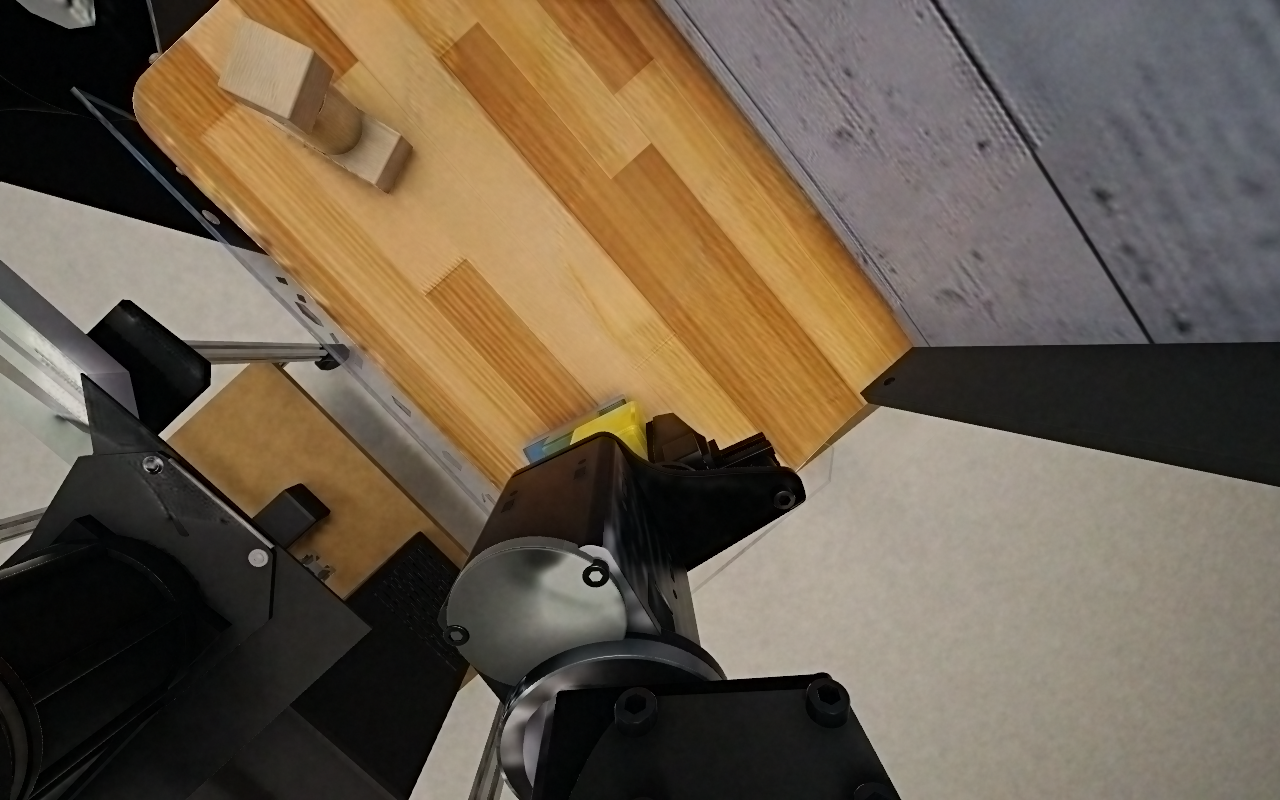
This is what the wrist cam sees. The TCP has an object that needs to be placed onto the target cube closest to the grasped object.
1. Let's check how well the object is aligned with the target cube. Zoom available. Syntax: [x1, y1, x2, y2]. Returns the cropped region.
[510, 320, 750, 560]
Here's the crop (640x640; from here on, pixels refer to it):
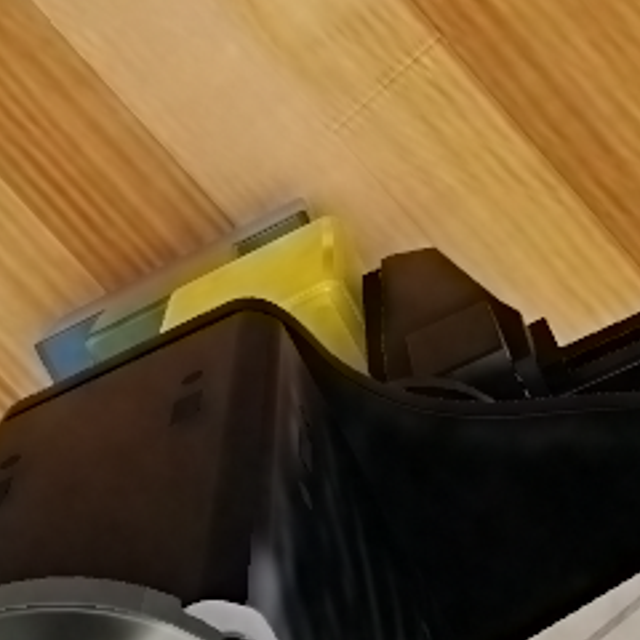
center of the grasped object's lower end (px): (295, 330)
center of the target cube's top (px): (195, 379)
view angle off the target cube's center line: 14 degrees
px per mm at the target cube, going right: 5.8
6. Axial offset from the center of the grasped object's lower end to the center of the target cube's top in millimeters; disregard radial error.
Unclear when looking along the axis: probably 5 to 27 mm. A side view would settle it.
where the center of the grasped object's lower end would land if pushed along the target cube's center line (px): (293, 308)
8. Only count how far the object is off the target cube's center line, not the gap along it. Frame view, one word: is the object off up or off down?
up
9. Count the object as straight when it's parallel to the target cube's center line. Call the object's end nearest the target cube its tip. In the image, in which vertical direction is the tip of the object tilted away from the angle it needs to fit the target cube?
Up
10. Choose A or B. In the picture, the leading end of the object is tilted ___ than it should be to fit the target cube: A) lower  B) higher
B
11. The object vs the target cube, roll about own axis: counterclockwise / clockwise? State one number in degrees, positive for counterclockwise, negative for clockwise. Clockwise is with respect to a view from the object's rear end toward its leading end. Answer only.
1
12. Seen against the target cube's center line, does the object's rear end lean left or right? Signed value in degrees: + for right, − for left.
-2
